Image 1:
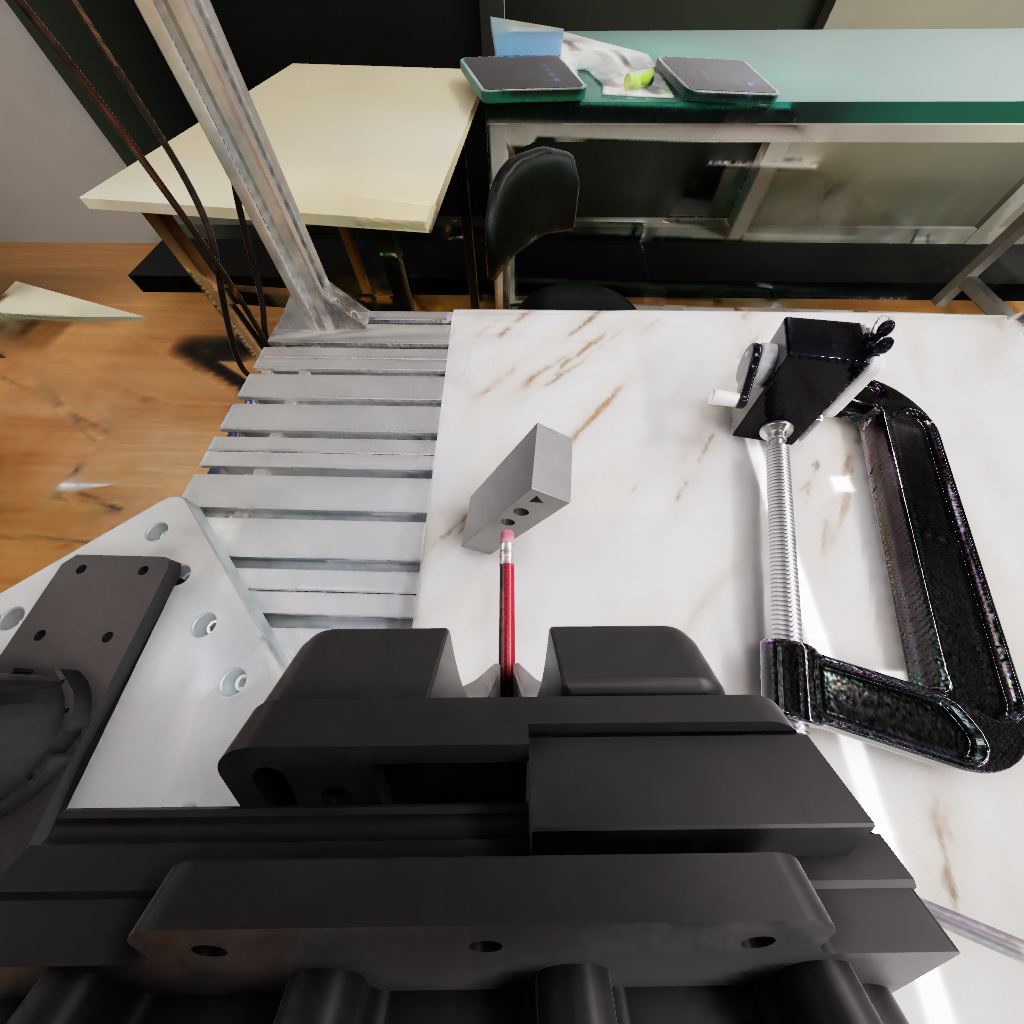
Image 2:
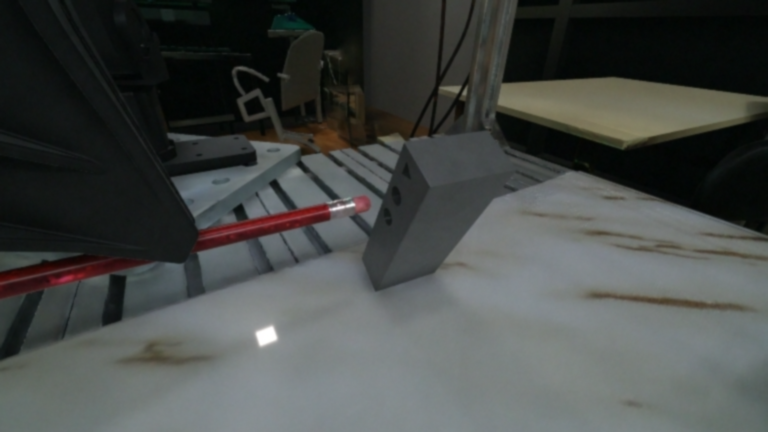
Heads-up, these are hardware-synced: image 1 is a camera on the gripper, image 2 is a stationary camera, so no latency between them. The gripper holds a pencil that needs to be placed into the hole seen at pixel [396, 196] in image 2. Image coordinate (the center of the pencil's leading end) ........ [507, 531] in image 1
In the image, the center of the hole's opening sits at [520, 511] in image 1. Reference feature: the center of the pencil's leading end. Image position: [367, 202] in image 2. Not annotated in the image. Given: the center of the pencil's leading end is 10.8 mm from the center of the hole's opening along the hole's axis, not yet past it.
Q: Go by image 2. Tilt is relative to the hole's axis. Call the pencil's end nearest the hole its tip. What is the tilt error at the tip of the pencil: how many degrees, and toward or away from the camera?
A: 7° away from the camera
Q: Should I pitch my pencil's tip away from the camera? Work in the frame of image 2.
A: No.
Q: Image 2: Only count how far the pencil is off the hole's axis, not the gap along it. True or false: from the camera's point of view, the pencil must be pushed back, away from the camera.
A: False
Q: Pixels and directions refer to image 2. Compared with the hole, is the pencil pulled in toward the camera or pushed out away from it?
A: Pushed out
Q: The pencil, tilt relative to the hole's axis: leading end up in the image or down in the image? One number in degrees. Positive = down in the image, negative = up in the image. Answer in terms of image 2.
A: -1
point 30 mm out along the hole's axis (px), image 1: [515, 564]
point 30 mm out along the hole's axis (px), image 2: [329, 210]
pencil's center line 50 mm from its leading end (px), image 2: [249, 229]
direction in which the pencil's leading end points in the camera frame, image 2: [0.84, -0.21, 0.50]
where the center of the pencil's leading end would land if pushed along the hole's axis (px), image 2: [389, 198]
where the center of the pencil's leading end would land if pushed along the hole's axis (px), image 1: [509, 514]
